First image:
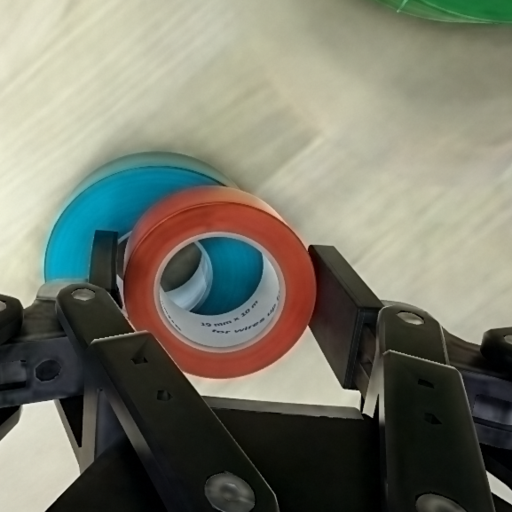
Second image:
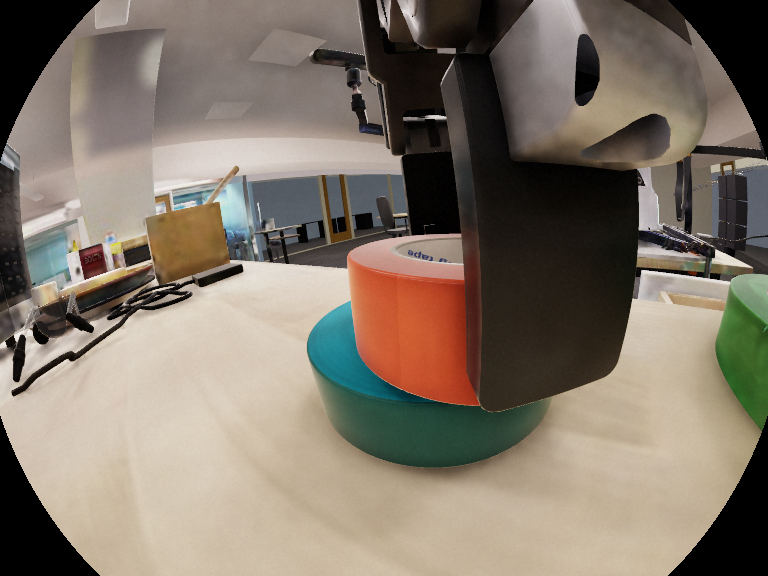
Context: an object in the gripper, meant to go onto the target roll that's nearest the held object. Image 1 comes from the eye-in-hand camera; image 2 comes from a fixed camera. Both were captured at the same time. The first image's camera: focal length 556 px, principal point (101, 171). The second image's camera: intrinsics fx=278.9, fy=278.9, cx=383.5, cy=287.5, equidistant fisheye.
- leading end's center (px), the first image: (209, 265)
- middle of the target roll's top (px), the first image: (157, 276)
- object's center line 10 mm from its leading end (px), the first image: (213, 278)
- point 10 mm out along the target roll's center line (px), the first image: (157, 291)
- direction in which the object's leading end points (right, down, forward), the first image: [0.06, -0.21, 0.98]
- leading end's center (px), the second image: (470, 331)
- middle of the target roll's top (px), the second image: (434, 316)
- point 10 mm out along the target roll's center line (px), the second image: (432, 282)
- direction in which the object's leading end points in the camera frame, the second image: [0.06, 0.95, 0.30]
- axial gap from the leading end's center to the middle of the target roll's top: 1.9 mm
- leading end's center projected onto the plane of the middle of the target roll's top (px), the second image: (470, 338)
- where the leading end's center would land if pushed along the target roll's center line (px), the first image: (208, 263)
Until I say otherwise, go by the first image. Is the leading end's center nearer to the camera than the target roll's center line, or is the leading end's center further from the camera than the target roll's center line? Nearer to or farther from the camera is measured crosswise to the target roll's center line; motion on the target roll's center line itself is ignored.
nearer
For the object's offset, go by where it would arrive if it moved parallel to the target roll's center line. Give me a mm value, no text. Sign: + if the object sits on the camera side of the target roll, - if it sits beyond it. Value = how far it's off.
2.1
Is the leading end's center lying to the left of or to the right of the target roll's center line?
right
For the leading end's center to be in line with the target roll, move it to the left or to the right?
left
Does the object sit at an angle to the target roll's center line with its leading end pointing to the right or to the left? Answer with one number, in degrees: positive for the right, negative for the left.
-1
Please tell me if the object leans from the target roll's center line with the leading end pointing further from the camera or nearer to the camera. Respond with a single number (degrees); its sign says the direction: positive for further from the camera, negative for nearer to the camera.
3
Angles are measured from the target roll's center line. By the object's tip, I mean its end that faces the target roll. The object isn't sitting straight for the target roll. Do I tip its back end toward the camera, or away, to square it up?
Away
